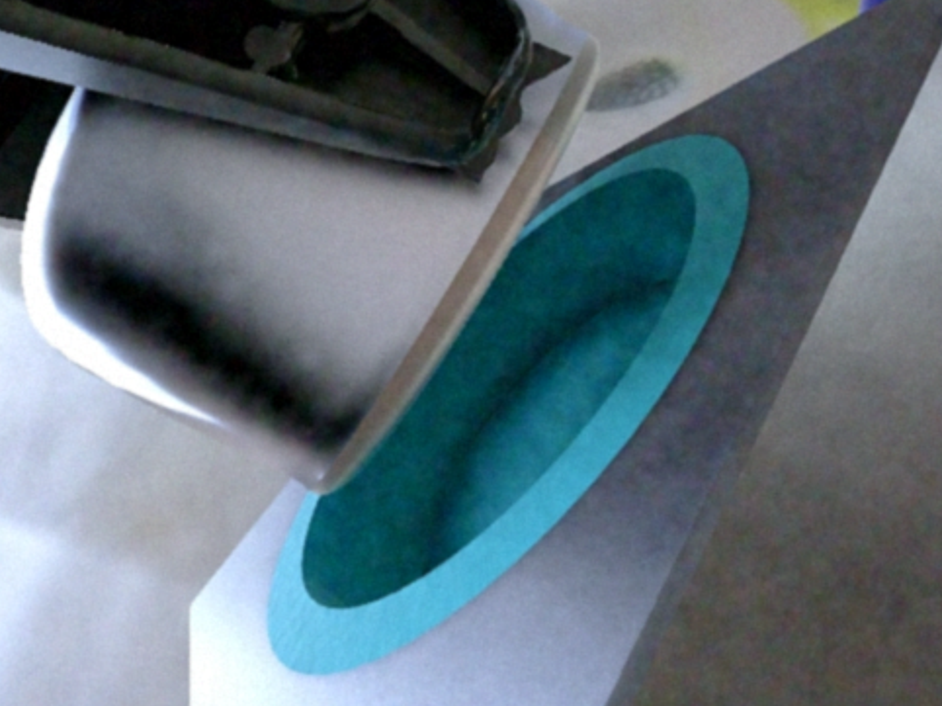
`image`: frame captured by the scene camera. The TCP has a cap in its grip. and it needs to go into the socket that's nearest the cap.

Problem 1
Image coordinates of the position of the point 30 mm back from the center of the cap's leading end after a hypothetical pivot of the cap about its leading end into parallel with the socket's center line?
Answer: [290, 112]
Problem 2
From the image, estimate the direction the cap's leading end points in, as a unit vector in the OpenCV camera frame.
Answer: [0.83, 0.50, 0.23]
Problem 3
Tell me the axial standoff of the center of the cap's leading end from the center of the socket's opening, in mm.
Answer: 9.5 mm
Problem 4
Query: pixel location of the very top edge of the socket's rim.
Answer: [648, 168]
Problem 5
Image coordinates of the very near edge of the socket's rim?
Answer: [563, 453]
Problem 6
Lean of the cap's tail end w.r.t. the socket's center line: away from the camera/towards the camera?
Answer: Away
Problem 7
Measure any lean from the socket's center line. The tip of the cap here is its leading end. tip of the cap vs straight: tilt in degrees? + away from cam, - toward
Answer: -6.1°
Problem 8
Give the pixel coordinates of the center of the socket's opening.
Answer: [480, 354]
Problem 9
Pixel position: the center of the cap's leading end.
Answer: [461, 270]
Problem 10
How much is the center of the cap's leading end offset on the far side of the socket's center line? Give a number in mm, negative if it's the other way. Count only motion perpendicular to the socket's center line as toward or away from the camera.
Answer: 3.6
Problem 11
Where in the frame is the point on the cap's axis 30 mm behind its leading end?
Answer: [267, 152]
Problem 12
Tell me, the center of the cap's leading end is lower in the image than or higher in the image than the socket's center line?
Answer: Higher
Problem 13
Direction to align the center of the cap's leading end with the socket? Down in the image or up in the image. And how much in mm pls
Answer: Down, 7.2 mm
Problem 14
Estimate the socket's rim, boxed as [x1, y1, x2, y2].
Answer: [301, 168, 695, 608]
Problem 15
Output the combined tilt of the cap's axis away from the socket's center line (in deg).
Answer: 12.9°
